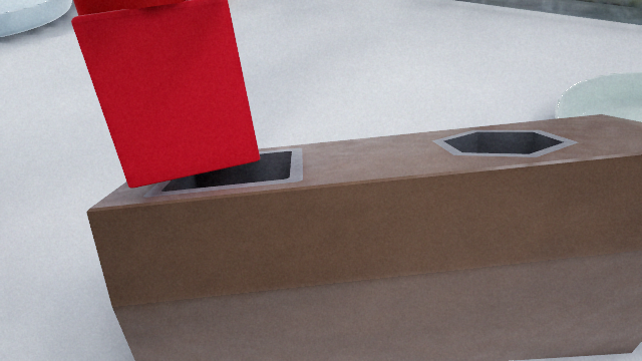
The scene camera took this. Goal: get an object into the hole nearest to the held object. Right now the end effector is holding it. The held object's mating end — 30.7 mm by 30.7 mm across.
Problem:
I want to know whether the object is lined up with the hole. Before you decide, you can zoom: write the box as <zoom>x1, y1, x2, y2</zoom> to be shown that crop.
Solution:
<zoom>0, 0, 340, 340</zoom>
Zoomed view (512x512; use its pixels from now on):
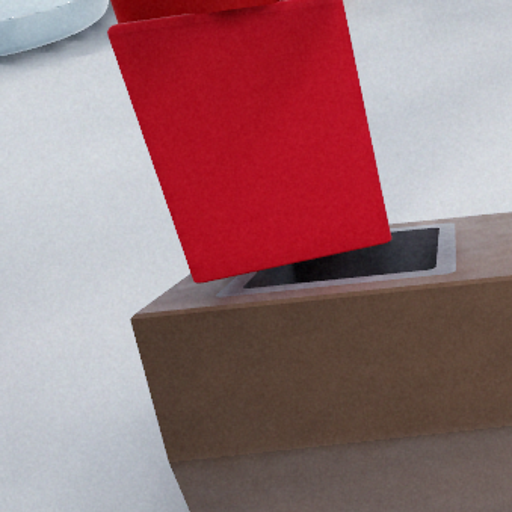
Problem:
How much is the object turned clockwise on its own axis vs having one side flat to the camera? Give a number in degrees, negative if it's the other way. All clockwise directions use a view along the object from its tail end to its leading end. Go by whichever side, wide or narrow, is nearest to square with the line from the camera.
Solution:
5
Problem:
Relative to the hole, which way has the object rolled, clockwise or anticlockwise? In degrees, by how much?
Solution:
12° anticlockwise
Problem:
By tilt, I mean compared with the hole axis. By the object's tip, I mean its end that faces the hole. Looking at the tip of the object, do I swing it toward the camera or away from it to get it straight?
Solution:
Toward
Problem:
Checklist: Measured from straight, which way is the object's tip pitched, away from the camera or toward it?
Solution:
The tip is pitched 6° away from the camera.
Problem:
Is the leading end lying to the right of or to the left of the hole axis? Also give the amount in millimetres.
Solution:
9 mm left
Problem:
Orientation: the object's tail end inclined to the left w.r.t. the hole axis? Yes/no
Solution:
Yes
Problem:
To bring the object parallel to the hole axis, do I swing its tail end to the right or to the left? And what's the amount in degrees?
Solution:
4° right
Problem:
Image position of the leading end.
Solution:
[296, 233]
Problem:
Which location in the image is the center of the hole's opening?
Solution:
[353, 254]
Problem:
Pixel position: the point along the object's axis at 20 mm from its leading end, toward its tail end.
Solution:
[266, 120]
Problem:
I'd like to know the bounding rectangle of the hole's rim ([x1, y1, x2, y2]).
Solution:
[240, 226, 439, 289]
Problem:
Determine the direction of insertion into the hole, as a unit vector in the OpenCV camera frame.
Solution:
[0.09, 0.95, 0.29]
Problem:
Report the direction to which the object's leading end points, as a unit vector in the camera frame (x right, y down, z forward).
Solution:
[0.13, 0.91, 0.40]
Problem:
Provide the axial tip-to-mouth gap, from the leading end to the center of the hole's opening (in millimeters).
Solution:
5
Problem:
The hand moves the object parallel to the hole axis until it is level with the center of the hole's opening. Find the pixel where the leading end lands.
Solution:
[301, 263]
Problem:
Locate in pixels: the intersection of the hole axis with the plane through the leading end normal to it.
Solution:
[348, 225]
